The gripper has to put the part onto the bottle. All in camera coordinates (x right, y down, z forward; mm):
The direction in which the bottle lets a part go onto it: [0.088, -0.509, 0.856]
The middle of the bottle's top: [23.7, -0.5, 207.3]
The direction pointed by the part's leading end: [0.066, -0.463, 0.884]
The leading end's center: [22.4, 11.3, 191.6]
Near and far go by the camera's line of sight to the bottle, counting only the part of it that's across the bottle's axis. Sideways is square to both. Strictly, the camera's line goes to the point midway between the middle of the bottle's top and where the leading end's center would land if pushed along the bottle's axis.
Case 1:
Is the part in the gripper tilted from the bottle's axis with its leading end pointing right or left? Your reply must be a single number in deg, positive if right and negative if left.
-1
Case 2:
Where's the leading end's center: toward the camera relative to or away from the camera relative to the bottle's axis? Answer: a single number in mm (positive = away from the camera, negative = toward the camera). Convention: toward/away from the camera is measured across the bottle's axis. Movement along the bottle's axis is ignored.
2
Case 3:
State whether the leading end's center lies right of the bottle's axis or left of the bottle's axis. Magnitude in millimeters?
0 mm
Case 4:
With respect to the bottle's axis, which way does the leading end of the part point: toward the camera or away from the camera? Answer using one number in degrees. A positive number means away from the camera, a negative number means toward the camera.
3
